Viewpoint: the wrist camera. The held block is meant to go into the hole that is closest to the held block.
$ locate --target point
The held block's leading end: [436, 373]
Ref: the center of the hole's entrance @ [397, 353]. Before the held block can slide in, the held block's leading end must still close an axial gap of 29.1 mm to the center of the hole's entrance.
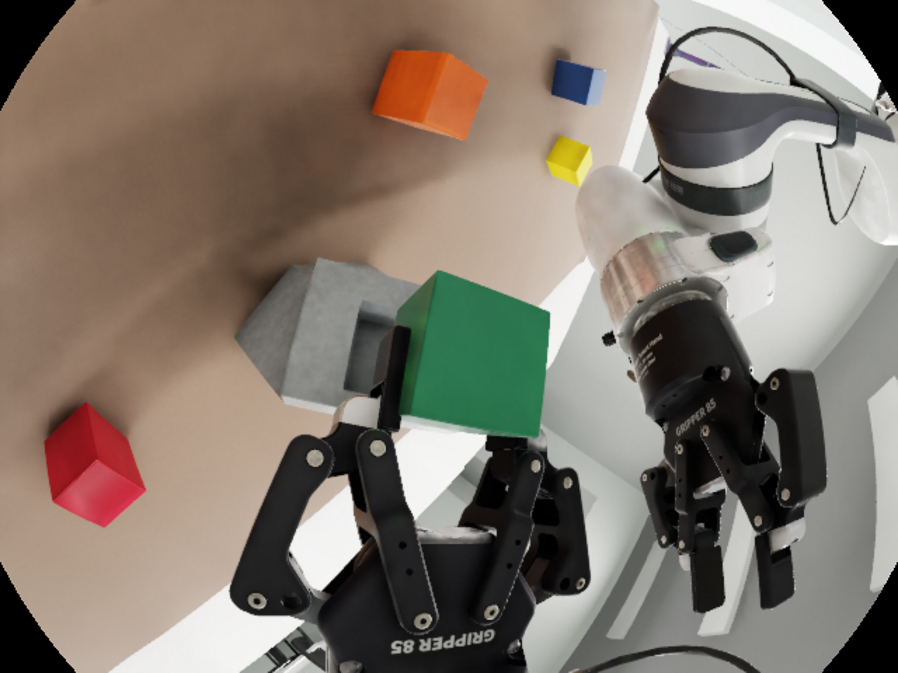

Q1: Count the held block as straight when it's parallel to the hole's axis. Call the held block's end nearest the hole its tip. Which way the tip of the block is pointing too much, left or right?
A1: It points too much to the left.
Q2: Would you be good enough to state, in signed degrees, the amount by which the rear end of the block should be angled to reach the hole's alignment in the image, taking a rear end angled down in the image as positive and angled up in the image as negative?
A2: -6°
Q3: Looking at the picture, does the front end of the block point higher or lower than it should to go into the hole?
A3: higher
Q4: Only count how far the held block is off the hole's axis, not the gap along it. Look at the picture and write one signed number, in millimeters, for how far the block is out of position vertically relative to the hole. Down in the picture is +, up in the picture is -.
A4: +16.5 mm
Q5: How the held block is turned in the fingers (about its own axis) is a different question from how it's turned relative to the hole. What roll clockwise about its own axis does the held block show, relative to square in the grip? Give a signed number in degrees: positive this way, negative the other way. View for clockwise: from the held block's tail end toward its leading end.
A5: 1
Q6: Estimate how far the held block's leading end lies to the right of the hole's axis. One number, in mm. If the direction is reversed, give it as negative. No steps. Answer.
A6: 11.3
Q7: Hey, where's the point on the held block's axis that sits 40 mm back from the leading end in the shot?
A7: [479, 360]
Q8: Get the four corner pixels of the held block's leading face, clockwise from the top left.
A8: [397, 309], [489, 337], [474, 434], [374, 415]
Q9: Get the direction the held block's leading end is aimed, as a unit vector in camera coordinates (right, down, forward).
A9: [-0.41, 0.21, 0.89]
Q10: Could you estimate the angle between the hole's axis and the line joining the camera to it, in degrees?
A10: 22°
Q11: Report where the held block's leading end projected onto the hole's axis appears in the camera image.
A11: [413, 336]
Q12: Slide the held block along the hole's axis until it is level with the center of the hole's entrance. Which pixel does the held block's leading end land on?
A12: [417, 385]
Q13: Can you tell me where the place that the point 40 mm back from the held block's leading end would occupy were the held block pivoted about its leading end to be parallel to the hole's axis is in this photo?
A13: [476, 348]
